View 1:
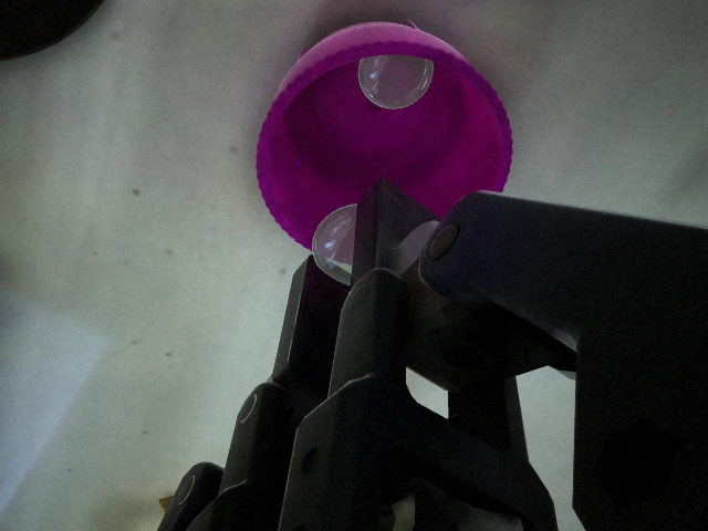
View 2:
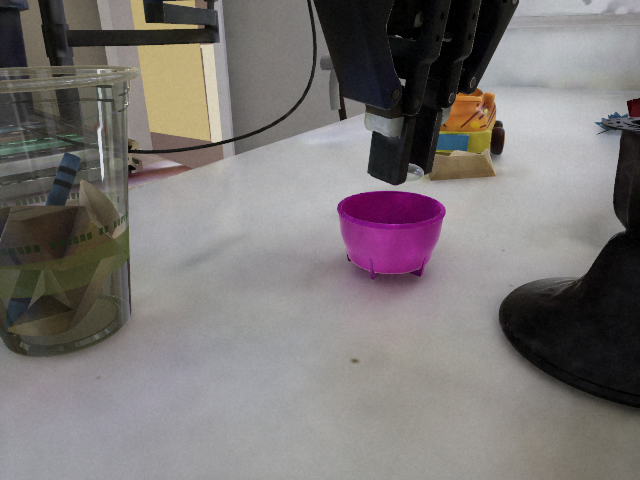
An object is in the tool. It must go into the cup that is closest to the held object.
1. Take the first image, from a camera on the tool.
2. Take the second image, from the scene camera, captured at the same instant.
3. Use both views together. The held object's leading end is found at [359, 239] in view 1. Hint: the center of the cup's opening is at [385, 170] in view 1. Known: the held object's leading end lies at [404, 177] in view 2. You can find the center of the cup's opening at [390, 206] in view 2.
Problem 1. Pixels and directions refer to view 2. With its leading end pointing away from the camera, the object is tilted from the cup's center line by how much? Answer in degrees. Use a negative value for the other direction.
0
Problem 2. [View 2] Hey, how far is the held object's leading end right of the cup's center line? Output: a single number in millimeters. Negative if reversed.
6.7
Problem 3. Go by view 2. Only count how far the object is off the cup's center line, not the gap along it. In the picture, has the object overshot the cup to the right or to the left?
It has overshot to the right.
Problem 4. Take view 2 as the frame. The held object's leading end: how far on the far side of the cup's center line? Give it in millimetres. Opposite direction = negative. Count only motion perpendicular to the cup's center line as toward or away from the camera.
8.8
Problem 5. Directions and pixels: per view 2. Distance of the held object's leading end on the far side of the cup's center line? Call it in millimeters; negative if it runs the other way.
8.8
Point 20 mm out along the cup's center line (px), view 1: [394, 222]
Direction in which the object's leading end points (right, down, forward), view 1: [-0.06, -0.64, 0.76]
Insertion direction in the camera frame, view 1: [-0.06, -0.65, 0.76]
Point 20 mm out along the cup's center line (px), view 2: [392, 170]
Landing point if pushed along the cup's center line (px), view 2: [403, 201]
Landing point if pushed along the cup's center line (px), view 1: [355, 202]
